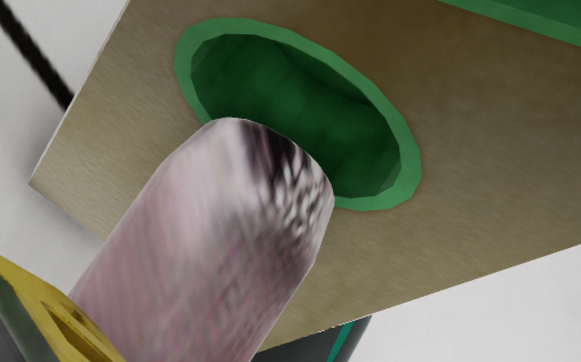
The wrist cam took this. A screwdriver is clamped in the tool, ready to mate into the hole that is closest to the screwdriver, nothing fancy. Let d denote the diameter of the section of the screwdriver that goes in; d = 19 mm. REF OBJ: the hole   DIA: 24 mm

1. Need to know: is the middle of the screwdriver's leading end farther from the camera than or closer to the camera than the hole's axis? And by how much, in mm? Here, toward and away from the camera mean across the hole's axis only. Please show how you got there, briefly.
Leading end at x=275, y=156, hole at x=291, y=120
Gap along the axis ≈ 1.0 mm
Pushed straight in, it lands at x=280, y=148
Its miss has a component of 29.6 px farther from the camera
Scale that way ≈ 4.64 px/mm
Offset = 29.6 / 4.64 = 6.4 mm
=> farther, 6.4 mm
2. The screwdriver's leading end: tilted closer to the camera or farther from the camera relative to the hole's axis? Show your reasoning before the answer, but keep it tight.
If it were straight, the screwdriver would be seen about 63° from end-on
It's seen about 65° from end-on
Its rear end leans 65 - 63 = 2° farther from the camera, so its leading end points closer to the camera
=> closer
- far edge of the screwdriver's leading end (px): x=258, y=180
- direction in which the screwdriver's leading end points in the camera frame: [0.56, -0.79, 0.25]
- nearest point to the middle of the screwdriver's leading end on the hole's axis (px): x=286, y=128
